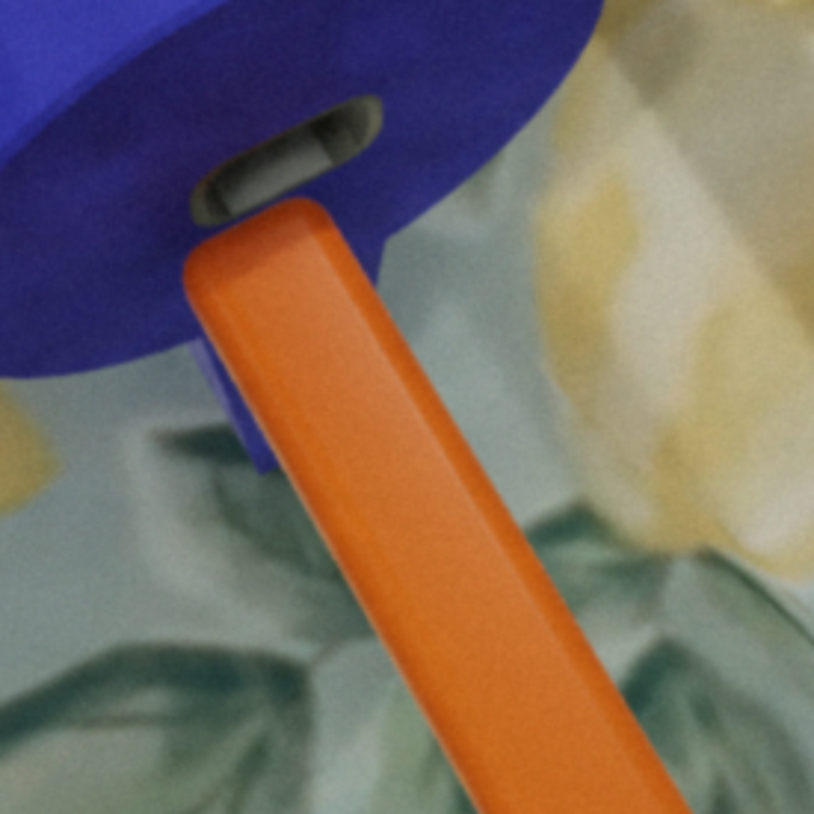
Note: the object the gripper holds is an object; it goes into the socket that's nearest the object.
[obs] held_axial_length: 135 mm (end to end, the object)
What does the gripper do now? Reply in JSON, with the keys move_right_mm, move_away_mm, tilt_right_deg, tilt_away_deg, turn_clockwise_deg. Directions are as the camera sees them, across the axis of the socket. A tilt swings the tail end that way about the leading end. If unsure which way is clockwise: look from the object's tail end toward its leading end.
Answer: {"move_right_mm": 5.1, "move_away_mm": 0.8, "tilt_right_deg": 0, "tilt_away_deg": 0, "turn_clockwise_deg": 0}

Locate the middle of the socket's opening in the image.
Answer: [288, 161]

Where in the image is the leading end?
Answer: [242, 229]

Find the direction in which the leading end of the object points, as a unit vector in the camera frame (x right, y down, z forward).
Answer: [-0.54, -0.77, 0.34]

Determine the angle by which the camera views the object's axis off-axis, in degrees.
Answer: 69°

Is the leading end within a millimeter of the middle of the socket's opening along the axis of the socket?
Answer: no

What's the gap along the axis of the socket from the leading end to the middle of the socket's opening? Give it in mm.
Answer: 3 mm

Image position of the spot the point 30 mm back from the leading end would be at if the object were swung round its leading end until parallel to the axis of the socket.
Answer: [462, 606]

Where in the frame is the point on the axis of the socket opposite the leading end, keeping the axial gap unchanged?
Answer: [308, 195]

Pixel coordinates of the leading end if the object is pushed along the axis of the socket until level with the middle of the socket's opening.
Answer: [222, 195]
